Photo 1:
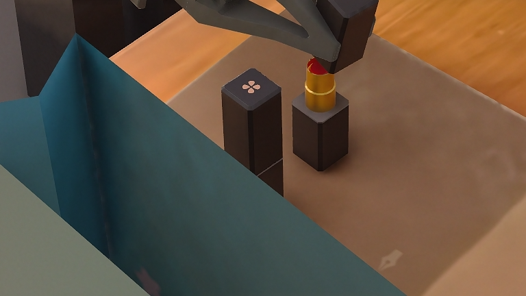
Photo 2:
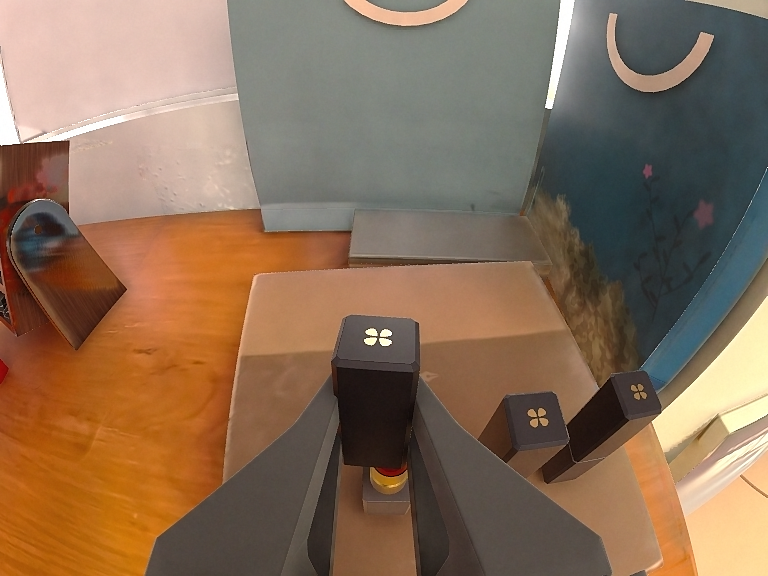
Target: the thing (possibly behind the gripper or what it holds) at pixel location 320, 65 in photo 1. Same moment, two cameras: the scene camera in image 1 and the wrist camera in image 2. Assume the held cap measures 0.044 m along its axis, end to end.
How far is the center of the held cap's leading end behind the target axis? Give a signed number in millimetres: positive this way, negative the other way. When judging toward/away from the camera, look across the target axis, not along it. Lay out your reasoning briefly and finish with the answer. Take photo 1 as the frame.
Photo 1: bottom at [334, 50], target at [320, 65]
Photo 2: bottom at [375, 441], target at [391, 459]
Let g be the gap along the axis, d the offset away from photo 1's camera, and s the offset to the right in photo 1
s ≈ 6.4 mm
In photo 1 it looks 7.0 mm out along the axis: 0.72 g + 0.69 d = 7.0
In photo 2 it looks 5.4 mm out along the axis: 0.32 g - 0.77 d + 0.55 s = 5.4
Solving: g = 8.6 mm, d = 1.1 mm
Answer: 1.1

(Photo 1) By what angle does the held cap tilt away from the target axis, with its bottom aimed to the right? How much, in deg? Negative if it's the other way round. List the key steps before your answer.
Bottom at [334, 50]
30 mm back along its center line: [344, 11]
If it were straight, that would be at [334, 2]
The difference has a component of 10.3 px to the right
At about 2.22 px/mm, that's 10.3 / 2.22 = 4.6 mm
Its top leans asin(4.6 / 30) = 9° that way, so its bottom points to the left
Answer: -9

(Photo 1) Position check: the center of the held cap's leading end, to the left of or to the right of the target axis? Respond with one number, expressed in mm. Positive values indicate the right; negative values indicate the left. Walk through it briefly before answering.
Bottom at [334, 50], target at [320, 65]
Gap along the axis ≈ 8.5 mm
Pushed straight on, it lands at [334, 63]
Its miss has a component of 13.9 px to the right
Scale that way ≈ 2.15 px/mm
Offset = 13.9 / 2.15 = 6.5 mm
Answer: 6.5

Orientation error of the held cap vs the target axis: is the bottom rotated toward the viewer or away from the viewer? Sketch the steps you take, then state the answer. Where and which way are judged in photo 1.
Bottom at [334, 50]
30 mm back along its center line: [344, 11]
If it were straight, that would be at [334, 2]
The difference has a component of 7.8 px toward the viewer
At about 1.49 px/mm, that's 7.8 / 1.49 = 5.2 mm
Its top leans asin(5.2 / 30) = 10° that way, so its bottom points away from the viewer
Answer: Away

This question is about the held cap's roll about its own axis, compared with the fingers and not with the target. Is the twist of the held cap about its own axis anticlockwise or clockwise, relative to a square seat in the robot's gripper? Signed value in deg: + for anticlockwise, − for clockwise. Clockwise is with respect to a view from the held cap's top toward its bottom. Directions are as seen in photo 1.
-5

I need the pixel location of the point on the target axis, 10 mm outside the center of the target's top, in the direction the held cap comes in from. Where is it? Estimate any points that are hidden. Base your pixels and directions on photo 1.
[320, 50]

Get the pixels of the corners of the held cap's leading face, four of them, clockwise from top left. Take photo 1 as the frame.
[303, 45], [337, 25], [365, 56], [330, 75]

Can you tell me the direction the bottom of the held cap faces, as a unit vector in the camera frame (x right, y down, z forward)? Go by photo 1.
[-0.13, 0.55, 0.82]

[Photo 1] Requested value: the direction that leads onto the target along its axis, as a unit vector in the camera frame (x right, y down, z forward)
[0.02, 0.69, 0.72]

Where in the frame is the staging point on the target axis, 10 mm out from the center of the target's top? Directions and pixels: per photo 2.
[392, 449]

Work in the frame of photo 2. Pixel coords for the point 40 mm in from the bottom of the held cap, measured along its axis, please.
[377, 349]

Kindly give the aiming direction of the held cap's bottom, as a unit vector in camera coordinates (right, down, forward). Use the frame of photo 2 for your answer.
[-0.03, 0.86, 0.50]

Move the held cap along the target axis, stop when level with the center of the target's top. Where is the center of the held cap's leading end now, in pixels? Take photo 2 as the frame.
[374, 449]
